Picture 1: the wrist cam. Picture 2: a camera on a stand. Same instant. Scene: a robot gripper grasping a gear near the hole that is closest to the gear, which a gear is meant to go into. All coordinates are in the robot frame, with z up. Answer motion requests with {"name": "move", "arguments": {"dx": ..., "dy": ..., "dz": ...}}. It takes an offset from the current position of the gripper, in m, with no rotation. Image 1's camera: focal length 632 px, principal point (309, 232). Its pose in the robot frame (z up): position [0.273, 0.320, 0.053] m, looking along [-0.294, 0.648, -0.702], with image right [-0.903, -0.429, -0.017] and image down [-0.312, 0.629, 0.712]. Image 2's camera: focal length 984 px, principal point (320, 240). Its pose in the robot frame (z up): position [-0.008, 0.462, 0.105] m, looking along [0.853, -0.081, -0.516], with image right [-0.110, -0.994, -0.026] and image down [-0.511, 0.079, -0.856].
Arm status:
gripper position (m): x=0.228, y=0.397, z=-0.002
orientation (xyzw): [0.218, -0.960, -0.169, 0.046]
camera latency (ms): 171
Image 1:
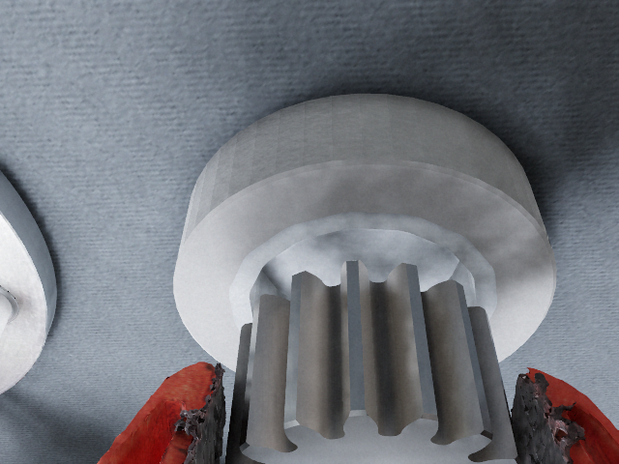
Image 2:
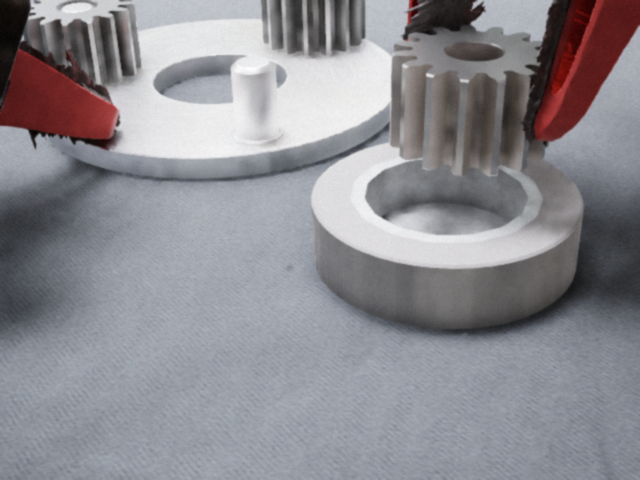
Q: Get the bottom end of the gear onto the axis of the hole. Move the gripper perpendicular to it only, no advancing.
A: {"name": "move", "arguments": {"dx": -0.004, "dy": 0.006, "dz": 0.000}}
